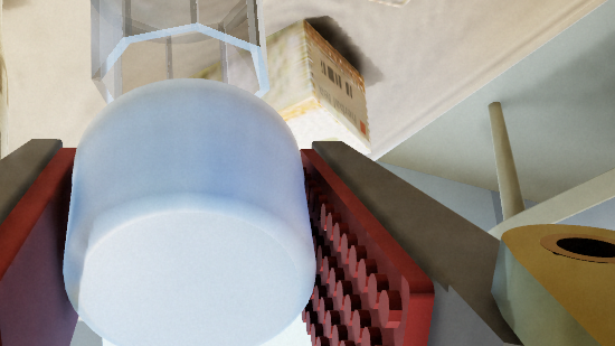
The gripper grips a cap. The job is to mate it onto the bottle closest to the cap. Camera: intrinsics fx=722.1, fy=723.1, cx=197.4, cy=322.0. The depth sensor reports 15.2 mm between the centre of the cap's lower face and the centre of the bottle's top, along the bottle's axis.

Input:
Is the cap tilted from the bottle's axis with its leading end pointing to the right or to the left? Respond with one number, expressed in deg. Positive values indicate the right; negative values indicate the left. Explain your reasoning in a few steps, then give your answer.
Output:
Leading end at (188, 175)
20 mm back along its center line: (190, 278)
If it were straight, that would be at (194, 309)
The difference has a component of 2.9 px to the left
At about 7.76 px/mm, that's 2.9 / 7.76 = 0.4 mm
Its rear end leans asin(0.4 / 20) = 1° that way, so its leading end points to the right
Answer: 1
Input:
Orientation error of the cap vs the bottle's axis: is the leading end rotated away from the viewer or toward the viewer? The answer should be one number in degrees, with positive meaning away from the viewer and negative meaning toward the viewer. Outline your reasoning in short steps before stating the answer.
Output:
If it were straight, the cap would be seen about 62° from end-on
It's seen about 39° from end-on
Its rear end leans 62 - 39 = 23° toward the viewer, so its leading end points away from the viewer
Answer: 23
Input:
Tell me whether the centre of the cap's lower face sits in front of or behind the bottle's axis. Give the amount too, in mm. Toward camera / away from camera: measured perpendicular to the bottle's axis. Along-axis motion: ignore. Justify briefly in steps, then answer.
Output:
Leading end at (188, 175), bottle at (182, 84)
Gap along the axis ≈ 15.2 mm
Pushed straight on, it lands at (183, 82)
Its miss has a component of 1.4 px toward the viewer
Scale that way ≈ 4.09 px/mm
Offset = 1.4 / 4.09 = 0.3 mm
Answer: 0.3 mm in front
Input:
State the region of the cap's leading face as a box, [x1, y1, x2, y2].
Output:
[74, 73, 301, 255]
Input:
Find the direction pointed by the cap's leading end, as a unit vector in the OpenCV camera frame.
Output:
[-0.02, -0.77, 0.64]
